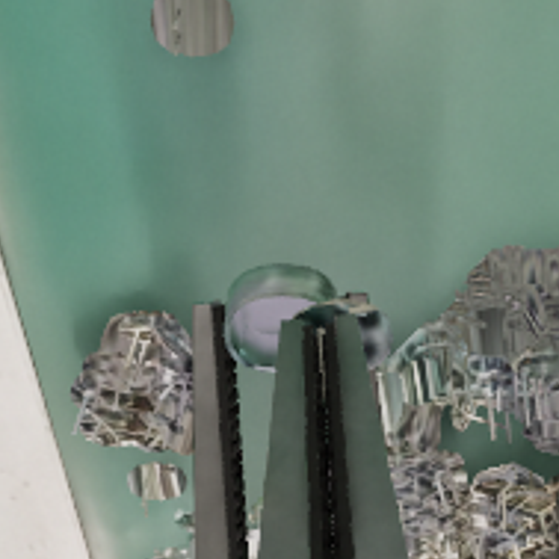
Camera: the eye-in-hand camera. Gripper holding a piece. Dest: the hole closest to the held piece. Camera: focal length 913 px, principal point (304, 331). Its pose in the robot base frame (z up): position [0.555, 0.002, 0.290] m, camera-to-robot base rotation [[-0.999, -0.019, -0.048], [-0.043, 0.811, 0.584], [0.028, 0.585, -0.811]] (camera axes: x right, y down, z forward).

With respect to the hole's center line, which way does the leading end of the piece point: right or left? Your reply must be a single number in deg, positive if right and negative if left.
1
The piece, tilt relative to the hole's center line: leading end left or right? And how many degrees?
right, 1°
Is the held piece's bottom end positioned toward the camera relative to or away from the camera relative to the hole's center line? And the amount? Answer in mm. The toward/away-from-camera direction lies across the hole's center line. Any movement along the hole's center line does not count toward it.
toward, 3 mm
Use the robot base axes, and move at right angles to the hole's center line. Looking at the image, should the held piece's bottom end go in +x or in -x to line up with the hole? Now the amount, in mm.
+x, 12 mm
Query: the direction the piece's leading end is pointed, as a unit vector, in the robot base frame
[-0.01, 0.02, -1.00]
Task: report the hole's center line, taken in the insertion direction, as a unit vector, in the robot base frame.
[0.00, 0.00, -1.00]
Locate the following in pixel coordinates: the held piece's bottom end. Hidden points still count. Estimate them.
(338, 337)
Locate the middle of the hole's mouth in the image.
(282, 333)
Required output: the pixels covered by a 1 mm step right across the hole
4.3
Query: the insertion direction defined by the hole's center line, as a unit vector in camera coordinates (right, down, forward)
[-0.03, -0.58, 0.81]
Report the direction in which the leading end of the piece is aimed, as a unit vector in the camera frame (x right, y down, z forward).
[-0.02, -0.57, 0.82]
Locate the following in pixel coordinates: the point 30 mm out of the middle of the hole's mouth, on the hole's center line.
(283, 420)
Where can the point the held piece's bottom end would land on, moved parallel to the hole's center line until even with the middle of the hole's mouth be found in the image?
(336, 320)
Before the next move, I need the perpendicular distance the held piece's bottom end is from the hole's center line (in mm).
13 mm
